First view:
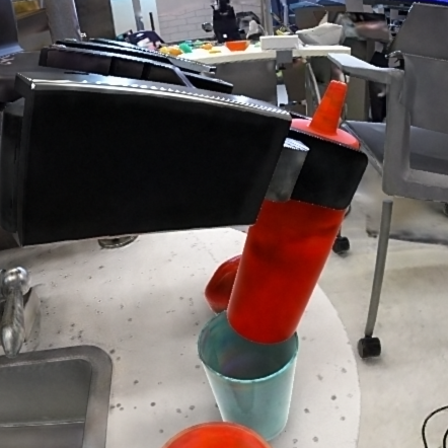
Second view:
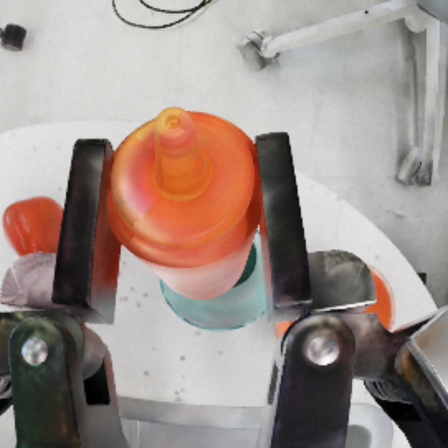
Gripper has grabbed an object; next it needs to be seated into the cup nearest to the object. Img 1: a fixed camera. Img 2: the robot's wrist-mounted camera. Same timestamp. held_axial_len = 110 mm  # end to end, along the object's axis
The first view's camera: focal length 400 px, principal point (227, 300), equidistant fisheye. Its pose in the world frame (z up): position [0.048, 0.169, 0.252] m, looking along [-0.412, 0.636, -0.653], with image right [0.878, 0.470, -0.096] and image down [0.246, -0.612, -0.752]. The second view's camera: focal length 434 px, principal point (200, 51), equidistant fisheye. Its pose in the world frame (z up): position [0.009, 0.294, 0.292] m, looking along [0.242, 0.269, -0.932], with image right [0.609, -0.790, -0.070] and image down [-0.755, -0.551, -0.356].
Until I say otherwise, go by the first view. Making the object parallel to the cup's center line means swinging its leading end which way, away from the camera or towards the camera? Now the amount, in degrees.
Towards, 1°
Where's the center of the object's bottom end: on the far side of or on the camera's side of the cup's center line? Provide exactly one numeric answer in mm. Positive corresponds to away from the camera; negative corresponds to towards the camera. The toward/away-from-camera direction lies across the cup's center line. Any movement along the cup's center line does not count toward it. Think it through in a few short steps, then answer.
Leading end at (262, 318), cup at (247, 340)
Gap along the axis ≈ 5.6 mm
Pushed straight in, it lands at (262, 326)
Its miss has a component of 12.9 px away from the camera
Scale that way ≈ 1.51 px/mm
Offset = 12.9 / 1.51 = 8.5 mm
So: 8.5
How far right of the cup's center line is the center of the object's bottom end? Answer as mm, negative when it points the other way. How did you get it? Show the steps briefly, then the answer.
Leading end at (262, 318), cup at (247, 340)
Gap along the axis ≈ 5.6 mm
Pushed straight in, it lands at (262, 326)
Its miss has a component of 15.7 px right
Scale that way ≈ 2.1 px/mm
Offset = 15.7 / 2.1 = 7.5 mm
So: 7.5
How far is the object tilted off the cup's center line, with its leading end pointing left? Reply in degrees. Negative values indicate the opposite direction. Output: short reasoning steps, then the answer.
Leading end at (262, 318)
50 mm back along its center line: (284, 228)
If it were straight, that would be at (256, 227)
The difference has a component of 27.3 px right
At about 2.51 px/mm, that's 27.3 / 2.51 = 10.9 mm
Its back end leans asin(10.9 / 50) = 13° that way, so its leading end points left
So: 13
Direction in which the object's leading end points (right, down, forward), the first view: [-0.12, 0.74, 0.66]
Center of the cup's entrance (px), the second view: (220, 276)
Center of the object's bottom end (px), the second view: (201, 256)
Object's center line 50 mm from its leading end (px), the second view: (197, 238)
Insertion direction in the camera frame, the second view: [0.07, 0.36, 0.93]
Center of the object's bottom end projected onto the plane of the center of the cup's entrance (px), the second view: (202, 255)
